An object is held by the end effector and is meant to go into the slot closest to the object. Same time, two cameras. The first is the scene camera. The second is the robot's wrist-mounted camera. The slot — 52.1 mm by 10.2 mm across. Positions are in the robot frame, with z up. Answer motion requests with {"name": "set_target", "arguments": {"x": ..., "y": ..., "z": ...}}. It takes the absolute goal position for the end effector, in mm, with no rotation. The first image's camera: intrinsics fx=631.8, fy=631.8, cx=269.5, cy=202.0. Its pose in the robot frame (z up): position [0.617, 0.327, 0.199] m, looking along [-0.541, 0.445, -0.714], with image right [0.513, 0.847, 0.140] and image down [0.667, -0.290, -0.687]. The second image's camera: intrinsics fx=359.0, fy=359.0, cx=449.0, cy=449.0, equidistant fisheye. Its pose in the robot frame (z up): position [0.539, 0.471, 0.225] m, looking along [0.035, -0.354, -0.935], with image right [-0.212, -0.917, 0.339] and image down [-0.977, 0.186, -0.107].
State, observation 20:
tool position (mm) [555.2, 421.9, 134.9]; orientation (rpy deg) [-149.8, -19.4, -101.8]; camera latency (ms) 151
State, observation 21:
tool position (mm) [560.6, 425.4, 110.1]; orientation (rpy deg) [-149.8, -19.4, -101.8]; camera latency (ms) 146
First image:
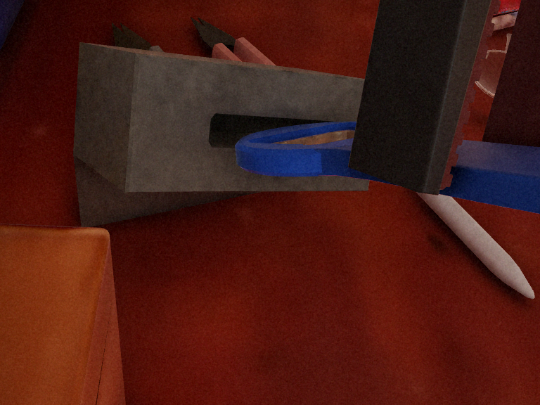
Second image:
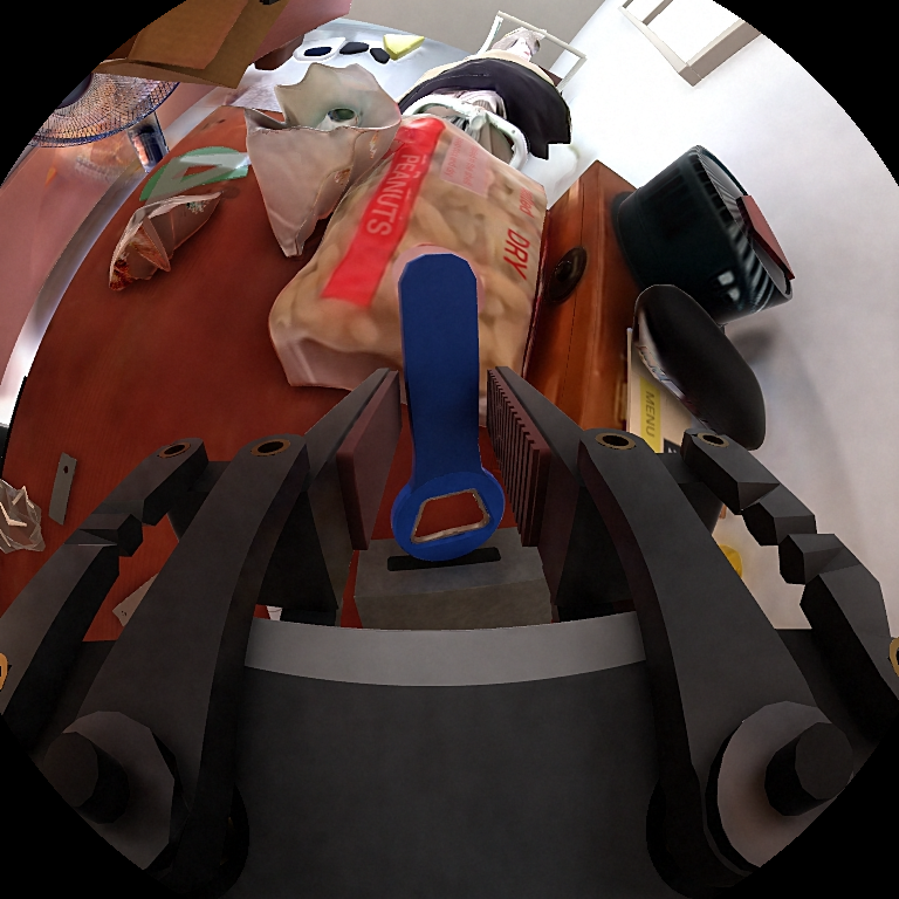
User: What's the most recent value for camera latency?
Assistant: 146 ms
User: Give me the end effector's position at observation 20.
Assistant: [555.2, 421.9, 134.9]
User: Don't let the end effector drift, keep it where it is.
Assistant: {"name": "set_target", "arguments": {"x": 560.6, "y": 425.4, "z": 110.1}}
